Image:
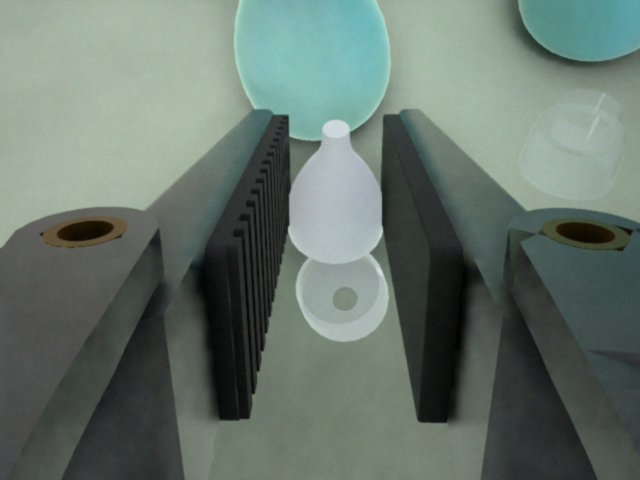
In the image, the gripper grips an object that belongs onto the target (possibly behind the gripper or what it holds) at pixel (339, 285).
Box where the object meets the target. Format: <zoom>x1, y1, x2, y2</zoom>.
<zoom>90, 90, 430, 430</zoom>
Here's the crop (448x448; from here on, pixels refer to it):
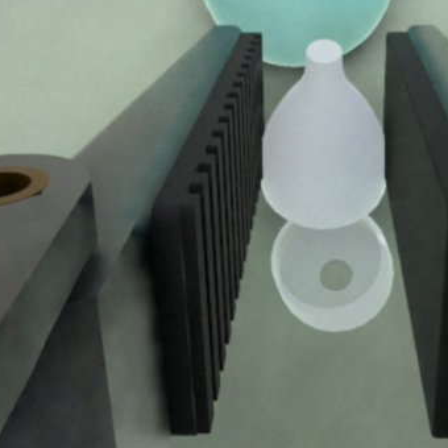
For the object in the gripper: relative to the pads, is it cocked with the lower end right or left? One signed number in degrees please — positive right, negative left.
0
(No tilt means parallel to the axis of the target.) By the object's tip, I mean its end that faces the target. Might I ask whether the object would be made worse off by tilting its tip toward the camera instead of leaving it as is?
Yes
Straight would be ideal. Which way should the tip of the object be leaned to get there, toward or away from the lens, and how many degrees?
Away from the lens, 14°
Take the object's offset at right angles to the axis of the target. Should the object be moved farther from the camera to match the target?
No
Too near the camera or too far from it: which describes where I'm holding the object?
Too far from it.
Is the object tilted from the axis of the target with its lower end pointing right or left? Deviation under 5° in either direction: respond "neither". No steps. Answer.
left
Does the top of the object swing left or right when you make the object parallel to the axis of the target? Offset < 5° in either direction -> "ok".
left
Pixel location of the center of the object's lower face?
(323, 178)
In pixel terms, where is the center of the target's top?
(328, 256)
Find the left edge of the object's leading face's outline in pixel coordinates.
(261, 191)
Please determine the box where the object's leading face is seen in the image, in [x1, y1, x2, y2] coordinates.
[260, 131, 386, 230]
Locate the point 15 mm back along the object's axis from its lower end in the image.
(324, 110)
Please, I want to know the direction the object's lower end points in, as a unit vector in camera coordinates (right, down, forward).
[0.01, 0.61, 0.79]
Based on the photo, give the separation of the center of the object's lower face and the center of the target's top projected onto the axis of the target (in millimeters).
9.0 mm
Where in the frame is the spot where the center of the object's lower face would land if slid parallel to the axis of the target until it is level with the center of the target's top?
(329, 199)
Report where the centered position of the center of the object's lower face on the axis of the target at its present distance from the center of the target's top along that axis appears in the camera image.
(321, 239)
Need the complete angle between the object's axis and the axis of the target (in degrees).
18°
